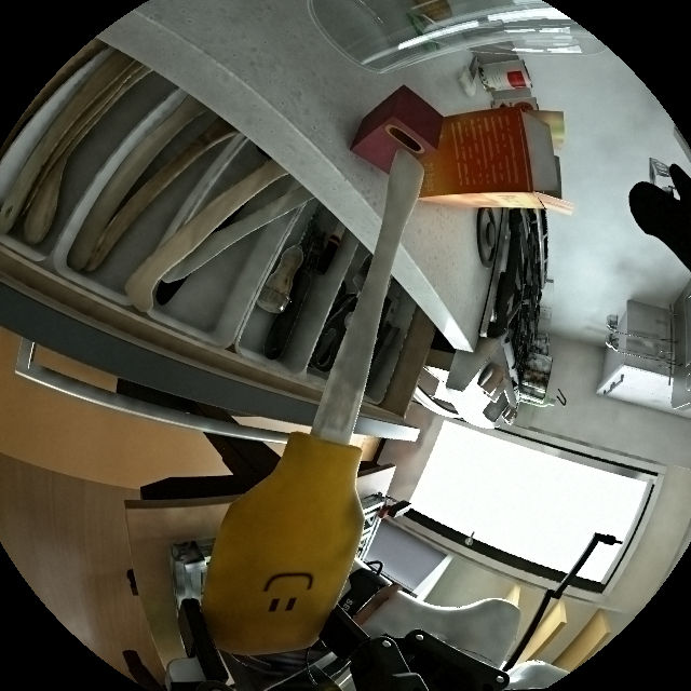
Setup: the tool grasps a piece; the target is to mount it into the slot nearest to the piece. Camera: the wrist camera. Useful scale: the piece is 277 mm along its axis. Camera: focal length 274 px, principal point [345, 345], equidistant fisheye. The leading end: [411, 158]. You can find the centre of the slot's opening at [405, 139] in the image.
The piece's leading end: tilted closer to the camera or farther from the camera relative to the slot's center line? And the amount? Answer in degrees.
farther, 14 degrees
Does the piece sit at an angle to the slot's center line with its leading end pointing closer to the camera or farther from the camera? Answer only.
farther
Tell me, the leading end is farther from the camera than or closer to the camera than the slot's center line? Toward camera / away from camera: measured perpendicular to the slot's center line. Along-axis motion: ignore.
farther
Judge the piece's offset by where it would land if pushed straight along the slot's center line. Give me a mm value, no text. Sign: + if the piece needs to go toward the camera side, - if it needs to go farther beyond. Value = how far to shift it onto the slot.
7.0
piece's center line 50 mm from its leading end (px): [397, 210]
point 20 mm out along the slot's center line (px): [399, 161]
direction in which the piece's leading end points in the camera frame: [0.28, -0.92, 0.26]
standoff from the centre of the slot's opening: 8.9 mm
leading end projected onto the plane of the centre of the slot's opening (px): [413, 149]
